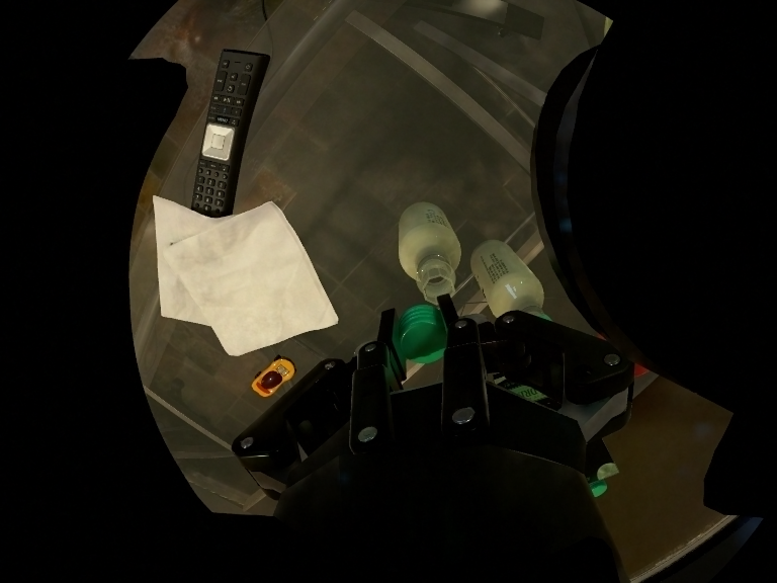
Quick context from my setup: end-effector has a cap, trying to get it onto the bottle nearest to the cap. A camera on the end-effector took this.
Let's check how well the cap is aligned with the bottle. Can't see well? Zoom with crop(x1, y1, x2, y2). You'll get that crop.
crop(360, 240, 480, 360)
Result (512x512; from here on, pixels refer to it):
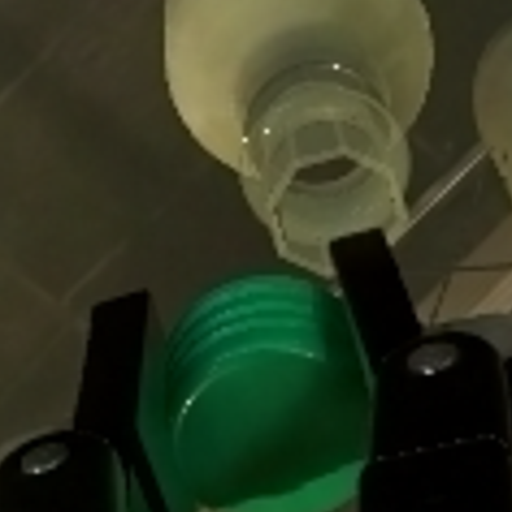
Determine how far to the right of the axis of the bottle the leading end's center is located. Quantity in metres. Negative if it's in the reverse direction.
-0.012
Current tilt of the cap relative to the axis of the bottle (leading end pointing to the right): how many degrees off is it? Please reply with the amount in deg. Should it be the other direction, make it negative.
-0.1
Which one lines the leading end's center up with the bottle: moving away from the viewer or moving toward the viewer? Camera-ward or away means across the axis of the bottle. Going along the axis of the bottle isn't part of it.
Toward
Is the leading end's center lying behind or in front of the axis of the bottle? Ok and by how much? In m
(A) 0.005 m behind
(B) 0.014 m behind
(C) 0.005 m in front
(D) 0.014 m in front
A
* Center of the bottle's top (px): (336, 213)
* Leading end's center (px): (267, 364)
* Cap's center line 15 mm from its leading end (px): (274, 431)
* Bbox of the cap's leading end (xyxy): [162, 271, 371, 450]
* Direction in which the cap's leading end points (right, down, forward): [0.03, -0.43, 0.90]
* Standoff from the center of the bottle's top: 0.030 m
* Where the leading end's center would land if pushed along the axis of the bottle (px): (256, 256)
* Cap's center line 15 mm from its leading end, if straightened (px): (274, 430)
